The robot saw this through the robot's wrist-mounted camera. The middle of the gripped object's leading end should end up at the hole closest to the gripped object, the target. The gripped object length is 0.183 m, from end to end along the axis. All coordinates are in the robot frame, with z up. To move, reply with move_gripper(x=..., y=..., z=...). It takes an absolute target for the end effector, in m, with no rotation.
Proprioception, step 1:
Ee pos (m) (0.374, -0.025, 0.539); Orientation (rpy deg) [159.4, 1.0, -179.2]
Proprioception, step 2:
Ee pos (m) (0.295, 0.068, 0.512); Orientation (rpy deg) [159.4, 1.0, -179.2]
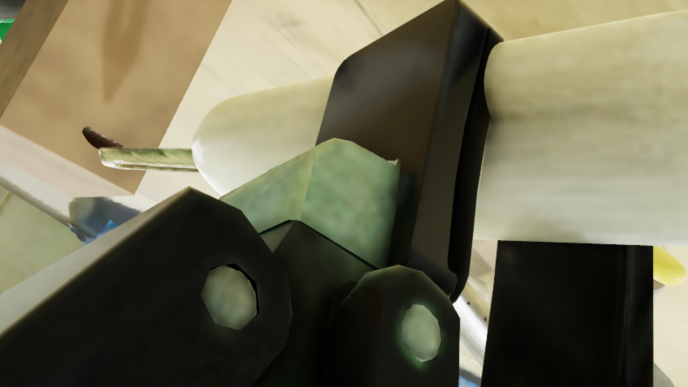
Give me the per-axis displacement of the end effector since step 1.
(-0.079, 0.093, -0.027)

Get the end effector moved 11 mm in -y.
move_gripper(x=0.295, y=0.057, z=0.512)
